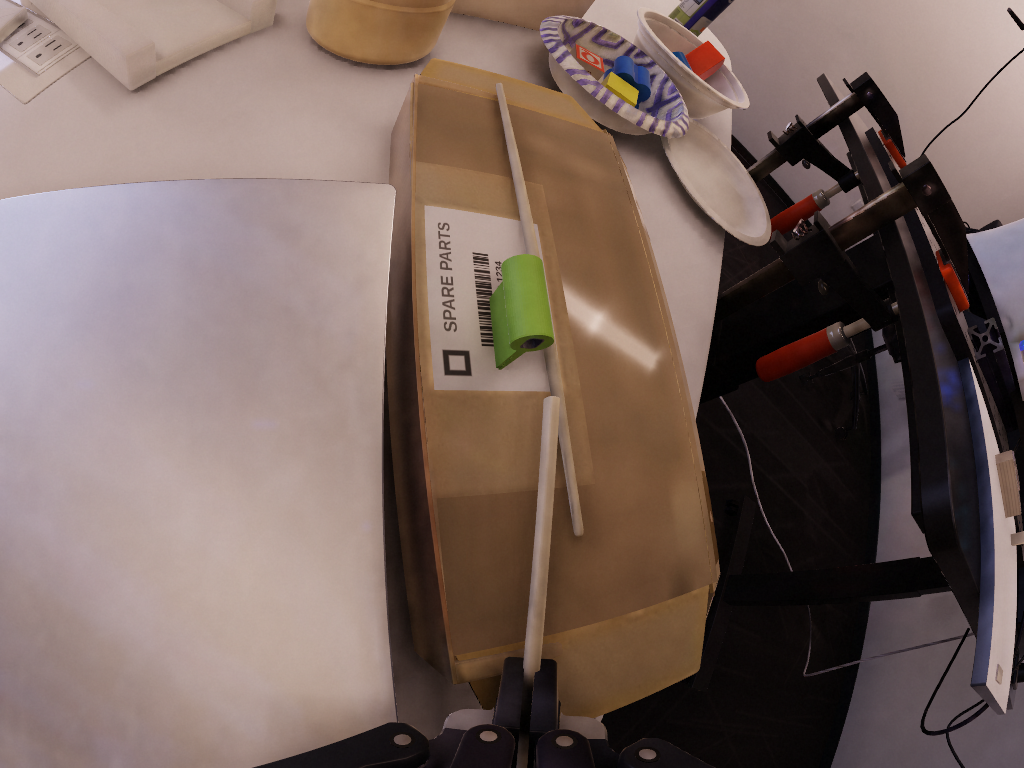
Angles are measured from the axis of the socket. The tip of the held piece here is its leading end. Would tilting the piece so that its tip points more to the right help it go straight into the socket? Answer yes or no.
no
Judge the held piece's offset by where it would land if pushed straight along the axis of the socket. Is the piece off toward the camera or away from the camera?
away from the camera
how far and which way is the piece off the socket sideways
3.8 mm right
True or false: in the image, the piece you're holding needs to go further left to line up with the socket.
True
